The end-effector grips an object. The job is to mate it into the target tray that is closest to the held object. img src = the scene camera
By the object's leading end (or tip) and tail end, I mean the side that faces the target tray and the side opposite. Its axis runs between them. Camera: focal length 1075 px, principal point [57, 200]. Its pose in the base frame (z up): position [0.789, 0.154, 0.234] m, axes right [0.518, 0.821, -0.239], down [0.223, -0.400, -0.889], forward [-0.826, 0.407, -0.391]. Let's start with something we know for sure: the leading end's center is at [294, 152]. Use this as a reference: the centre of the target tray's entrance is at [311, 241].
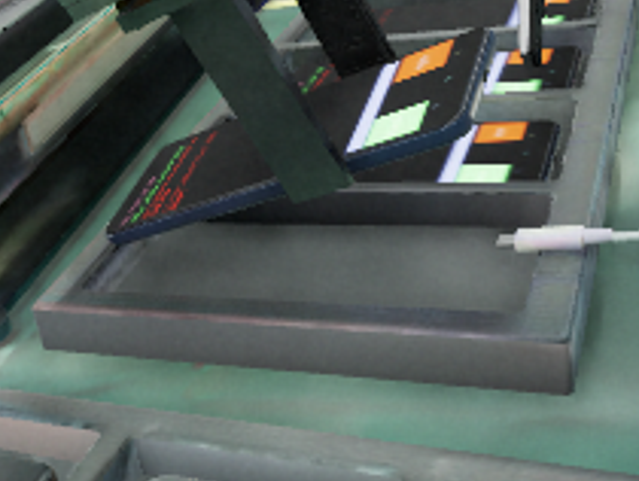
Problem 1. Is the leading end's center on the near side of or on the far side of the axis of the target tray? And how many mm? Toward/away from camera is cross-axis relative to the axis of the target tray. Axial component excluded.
Unclear from this view: somewhere between 2.0 mm to the near side and 10.0 mm to the far side. A closer look or another angle would help.
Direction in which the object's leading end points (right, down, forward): [0.55, 0.78, 0.29]
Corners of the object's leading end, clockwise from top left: [169, 160], [502, 40], [472, 140], [109, 252]
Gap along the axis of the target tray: 39.6 mm
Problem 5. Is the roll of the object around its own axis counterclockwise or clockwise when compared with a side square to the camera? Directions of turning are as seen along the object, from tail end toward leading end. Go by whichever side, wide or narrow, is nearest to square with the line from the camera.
Clockwise
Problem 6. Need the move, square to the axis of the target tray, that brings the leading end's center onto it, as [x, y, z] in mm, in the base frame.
[2.2, -1.0, 0.0]
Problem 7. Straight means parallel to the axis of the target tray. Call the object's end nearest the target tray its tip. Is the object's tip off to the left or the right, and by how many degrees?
The right, 20°
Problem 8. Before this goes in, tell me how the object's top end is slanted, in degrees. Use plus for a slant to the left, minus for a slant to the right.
+20°
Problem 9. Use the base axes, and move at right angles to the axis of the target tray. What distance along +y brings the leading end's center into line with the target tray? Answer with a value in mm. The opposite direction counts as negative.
-1.0
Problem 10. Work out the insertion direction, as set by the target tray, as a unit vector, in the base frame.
[0.00, 0.00, -1.00]
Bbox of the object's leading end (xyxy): [109, 40, 502, 252]
